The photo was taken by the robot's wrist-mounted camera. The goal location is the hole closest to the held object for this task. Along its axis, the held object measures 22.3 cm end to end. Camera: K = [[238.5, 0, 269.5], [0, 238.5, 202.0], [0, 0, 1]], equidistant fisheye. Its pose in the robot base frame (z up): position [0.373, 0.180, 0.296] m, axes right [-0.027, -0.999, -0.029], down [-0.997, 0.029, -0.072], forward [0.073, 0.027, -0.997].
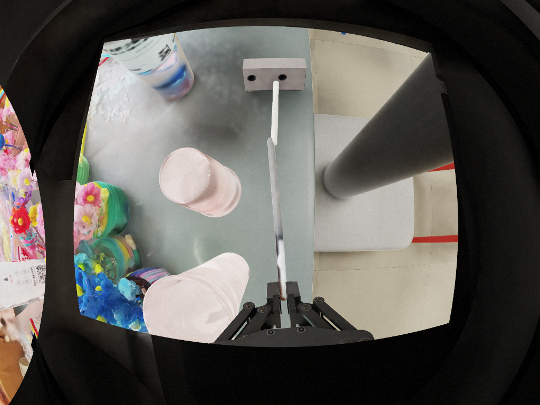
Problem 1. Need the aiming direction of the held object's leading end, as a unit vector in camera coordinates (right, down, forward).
[-0.03, -0.92, 0.39]
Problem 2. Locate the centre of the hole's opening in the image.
(282, 77)
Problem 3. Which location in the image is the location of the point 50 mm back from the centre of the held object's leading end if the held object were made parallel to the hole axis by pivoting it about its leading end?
(277, 112)
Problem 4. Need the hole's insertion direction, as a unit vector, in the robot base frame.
[0.95, 0.00, -0.30]
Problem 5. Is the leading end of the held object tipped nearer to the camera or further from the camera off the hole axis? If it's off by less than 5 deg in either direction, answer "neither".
neither
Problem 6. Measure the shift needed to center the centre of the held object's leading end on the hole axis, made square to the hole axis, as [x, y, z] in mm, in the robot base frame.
[-1.0, -7.9, -3.2]
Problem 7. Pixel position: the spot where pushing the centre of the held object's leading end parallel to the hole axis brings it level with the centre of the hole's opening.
(275, 75)
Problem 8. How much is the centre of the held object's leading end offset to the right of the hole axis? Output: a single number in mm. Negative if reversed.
-8
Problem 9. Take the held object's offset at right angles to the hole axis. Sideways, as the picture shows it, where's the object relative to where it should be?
Too far left
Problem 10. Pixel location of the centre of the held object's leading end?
(276, 81)
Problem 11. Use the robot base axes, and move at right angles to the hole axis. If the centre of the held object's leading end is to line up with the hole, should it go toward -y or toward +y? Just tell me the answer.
-y
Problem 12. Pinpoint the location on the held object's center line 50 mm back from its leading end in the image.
(278, 112)
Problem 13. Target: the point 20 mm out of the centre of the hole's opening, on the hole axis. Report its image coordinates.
(283, 88)
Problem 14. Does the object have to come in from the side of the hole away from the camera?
No
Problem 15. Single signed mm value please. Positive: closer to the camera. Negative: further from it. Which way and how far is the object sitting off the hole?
4
